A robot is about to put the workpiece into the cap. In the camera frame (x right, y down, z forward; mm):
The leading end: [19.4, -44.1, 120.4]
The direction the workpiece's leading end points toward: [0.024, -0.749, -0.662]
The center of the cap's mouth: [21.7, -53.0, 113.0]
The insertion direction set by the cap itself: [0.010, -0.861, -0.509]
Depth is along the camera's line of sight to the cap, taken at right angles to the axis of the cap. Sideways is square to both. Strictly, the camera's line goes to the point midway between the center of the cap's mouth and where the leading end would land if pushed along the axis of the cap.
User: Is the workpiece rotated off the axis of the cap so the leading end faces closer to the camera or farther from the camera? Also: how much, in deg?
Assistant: closer, 11°

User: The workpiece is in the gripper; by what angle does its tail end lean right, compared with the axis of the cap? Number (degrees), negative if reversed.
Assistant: -3

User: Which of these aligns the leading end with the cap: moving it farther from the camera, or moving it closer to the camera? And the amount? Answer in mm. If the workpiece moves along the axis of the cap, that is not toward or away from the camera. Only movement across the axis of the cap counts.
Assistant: closer, 1 mm

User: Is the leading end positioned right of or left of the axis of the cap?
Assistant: left
